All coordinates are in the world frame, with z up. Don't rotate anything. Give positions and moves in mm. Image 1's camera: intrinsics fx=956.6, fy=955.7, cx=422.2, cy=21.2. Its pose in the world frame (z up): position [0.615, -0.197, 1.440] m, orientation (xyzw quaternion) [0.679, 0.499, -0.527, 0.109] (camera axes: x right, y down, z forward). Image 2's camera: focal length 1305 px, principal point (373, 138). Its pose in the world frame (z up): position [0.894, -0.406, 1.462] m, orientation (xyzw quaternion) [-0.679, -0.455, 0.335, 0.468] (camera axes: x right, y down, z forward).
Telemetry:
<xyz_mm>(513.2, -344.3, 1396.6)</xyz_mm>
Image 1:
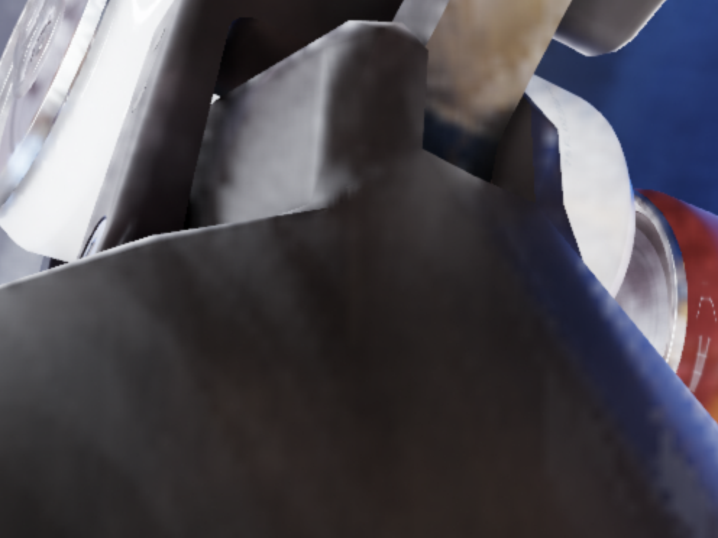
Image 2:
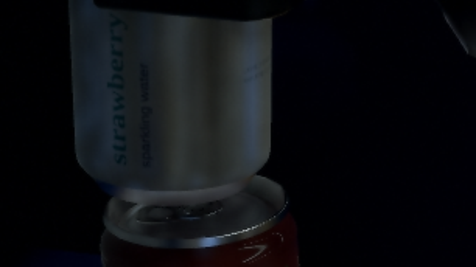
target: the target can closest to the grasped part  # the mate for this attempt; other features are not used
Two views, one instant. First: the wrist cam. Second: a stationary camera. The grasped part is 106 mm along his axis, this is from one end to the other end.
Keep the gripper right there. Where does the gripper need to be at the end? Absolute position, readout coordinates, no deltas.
(513.2, -344.3, 1396.6)
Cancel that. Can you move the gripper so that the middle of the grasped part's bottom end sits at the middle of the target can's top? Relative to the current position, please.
(15.8, 2.7, -2.5)
